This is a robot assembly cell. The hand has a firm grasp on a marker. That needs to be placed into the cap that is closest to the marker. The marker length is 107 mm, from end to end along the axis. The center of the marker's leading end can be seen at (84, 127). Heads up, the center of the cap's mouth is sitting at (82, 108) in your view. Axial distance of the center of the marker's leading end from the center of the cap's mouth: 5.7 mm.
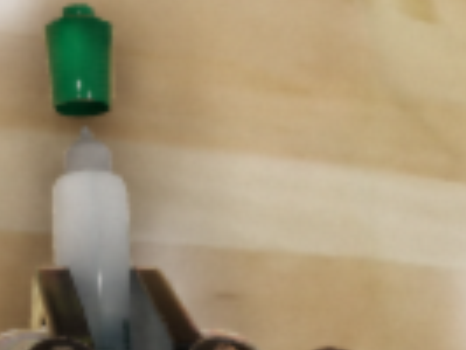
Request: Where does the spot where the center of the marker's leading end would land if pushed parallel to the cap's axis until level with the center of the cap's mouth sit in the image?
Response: (84, 105)
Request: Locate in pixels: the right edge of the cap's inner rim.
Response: (109, 107)
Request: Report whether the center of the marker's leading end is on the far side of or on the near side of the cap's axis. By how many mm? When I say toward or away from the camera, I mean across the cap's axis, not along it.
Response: Unclear from this view: probably between 6.0 mm to the near side and 6.0 mm to the far side. I'd look again from closer, or from another side.
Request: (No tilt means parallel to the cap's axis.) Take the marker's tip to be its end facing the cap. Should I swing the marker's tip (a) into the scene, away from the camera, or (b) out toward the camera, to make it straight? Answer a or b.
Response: b
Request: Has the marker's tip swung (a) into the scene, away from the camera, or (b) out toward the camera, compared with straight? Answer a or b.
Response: a
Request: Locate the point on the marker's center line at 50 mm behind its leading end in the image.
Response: (95, 327)
